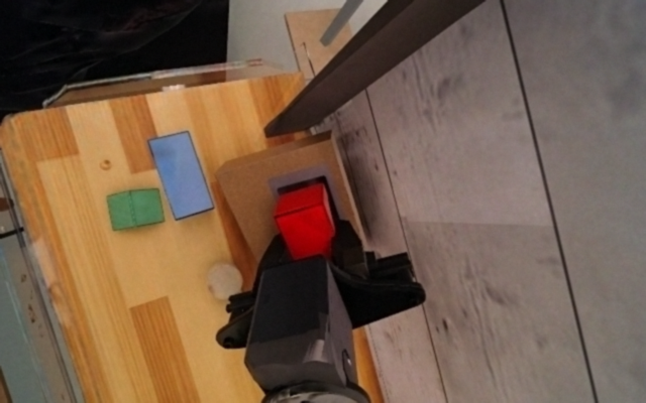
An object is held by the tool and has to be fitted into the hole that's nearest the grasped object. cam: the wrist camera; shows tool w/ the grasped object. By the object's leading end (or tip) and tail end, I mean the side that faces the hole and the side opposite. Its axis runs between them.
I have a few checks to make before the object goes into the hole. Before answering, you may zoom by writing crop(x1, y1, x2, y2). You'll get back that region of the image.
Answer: crop(200, 120, 400, 320)
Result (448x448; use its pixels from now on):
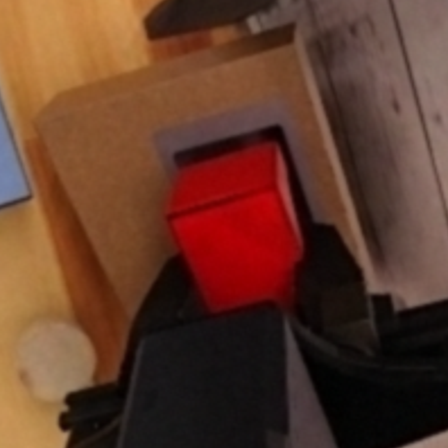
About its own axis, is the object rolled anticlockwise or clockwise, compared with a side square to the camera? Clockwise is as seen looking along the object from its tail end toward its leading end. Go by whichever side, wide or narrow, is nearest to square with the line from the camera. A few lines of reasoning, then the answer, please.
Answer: Across its leading end, its midline runs from [214, 258] to [308, 231]
Square to the camera, that would run from [211, 242] to [310, 247]
So it's rolled about 21° anticlockwise
=> anticlockwise
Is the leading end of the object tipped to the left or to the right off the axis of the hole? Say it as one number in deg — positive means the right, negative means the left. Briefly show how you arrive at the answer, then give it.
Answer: Leading end at [261, 244]
20 mm back along its center line: [259, 280]
If it were straight, that would be at [255, 282]
The difference has a component of 3.4 px to the right
At about 3.7 px/mm, that's 3.4 / 3.7 = 0.9 mm
Its tail end leans asin(0.9 / 20) = 3° that way, so its leading end points to the left
=> -3
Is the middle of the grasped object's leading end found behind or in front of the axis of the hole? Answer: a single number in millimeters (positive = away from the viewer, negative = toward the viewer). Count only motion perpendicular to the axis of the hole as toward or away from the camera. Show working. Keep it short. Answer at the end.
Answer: Leading end at [261, 244], hole at [260, 231]
Gap along the axis ≈ 13.3 mm
Pushed straight in, it lands at [264, 222]
Its miss has a component of 8.9 px toward the viewer
Scale that way ≈ 2.78 px/mm
Offset = 8.9 / 2.78 = 3.2 mm
=> -3.2
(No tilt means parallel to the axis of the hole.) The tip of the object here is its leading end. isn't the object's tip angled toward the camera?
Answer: no
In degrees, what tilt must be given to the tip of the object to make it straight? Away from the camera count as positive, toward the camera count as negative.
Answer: -3°
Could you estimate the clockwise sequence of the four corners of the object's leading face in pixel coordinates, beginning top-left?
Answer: [178, 169], [276, 139], [337, 314], [247, 338]
